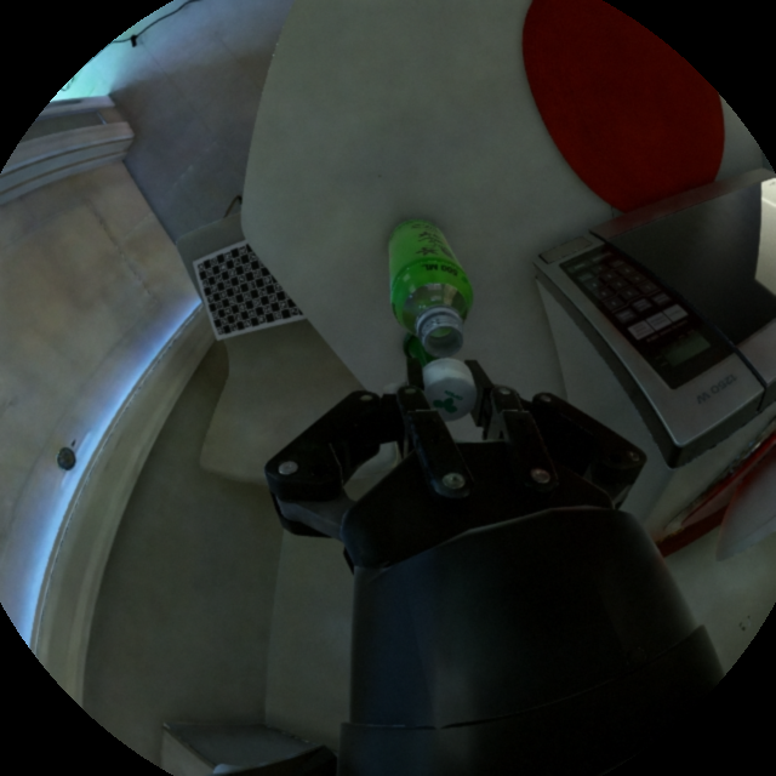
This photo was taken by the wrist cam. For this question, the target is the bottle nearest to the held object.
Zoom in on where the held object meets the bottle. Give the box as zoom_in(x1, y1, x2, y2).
zoom_in(370, 310, 500, 440)
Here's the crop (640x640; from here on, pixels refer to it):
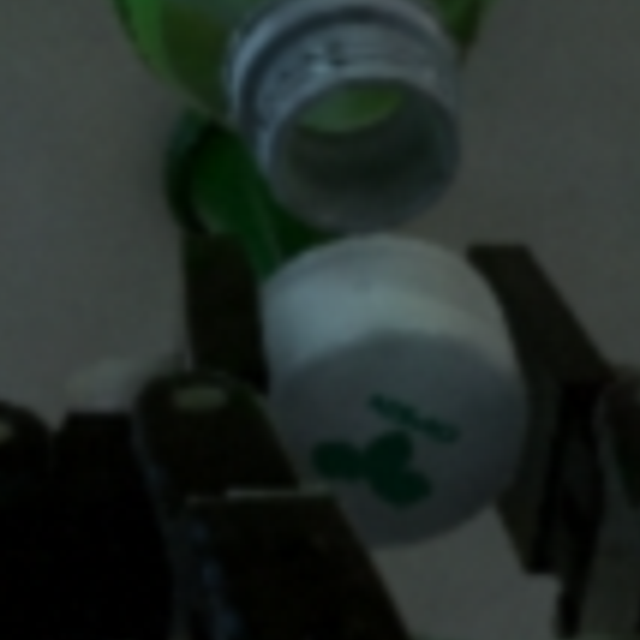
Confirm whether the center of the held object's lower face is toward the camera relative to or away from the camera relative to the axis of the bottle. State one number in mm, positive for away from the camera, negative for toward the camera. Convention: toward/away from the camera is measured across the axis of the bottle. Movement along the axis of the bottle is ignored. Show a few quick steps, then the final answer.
Leading end at [367, 346], bottle at [364, 158]
Gap along the axis ≈ 35.7 mm
Pushed straight on, it lands at [327, 154]
Its miss has a component of 13.0 px toward the camera
Scale that way ≈ 6.34 px/mm
Offset = 13.0 / 6.34 = 2.1 mm
Answer: -2.1
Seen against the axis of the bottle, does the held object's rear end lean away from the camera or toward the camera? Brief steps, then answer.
Leading end at [367, 346]
10 mm back along its center line: [380, 404]
If it were straight, that would be at [380, 411]
The difference has a component of 7.4 px toward the camera
At about 6.7 px/mm, that's 7.4 / 6.7 = 1.1 mm
Its rear end leans asin(1.1 / 10) = 6° that way, so its leading end points away from the camera
Answer: Toward
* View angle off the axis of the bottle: 37°
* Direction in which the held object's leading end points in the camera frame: [0.01, -0.61, 0.79]
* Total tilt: 6°
